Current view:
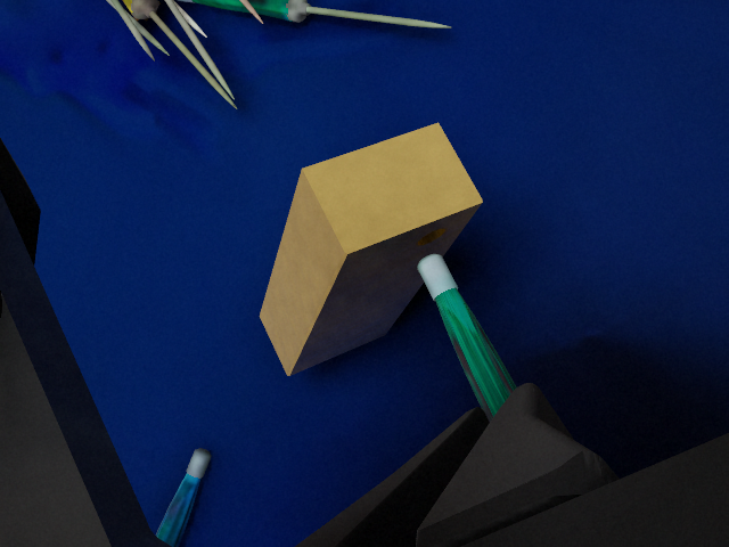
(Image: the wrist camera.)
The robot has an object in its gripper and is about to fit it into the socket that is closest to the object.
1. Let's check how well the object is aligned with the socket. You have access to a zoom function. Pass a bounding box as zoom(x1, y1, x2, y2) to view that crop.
zoom(330, 190, 530, 390)
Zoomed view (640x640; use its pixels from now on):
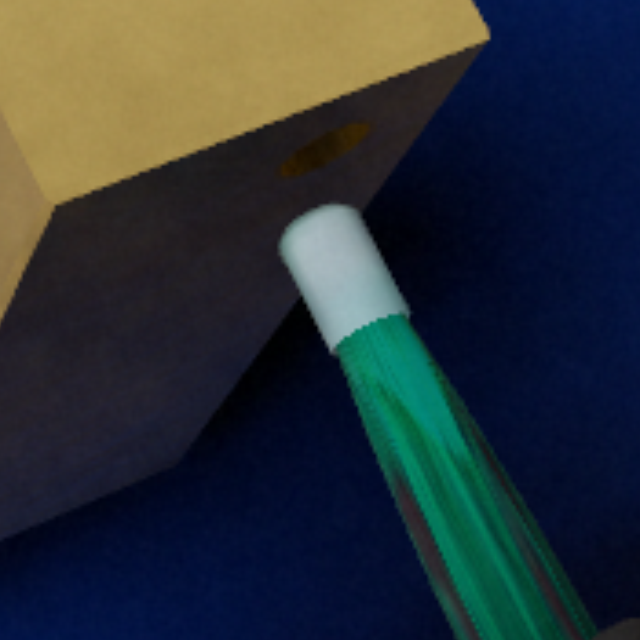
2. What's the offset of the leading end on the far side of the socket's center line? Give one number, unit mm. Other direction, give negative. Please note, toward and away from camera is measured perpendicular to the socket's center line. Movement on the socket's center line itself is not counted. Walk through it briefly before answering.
Leading end at [310, 216], socket at [324, 150]
Gap along the axis ≈ 5.9 mm
Pushed straight in, it lands at [266, 135]
Its miss has a component of 40.5 px toward the camera
Scale that way ≈ 4.2 px/mm
Offset = 40.5 / 4.2 = 9.6 mm
So: -9.6
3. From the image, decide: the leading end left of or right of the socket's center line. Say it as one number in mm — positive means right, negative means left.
-2.7
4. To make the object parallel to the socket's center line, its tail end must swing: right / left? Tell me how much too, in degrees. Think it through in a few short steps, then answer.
Leading end at [310, 216]
20 mm back along its center line: [459, 505]
If it were straight, that would be at [465, 504]
The difference has a component of 6.4 px left
At about 16.91 px/mm, that's 6.4 / 16.91 = 0.4 mm
Its tail end leans asin(0.4 / 20) = 1° that way, so its leading end points right
So: 1° right
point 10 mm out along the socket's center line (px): [396, 282]
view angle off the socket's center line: 75°
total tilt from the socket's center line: 2°
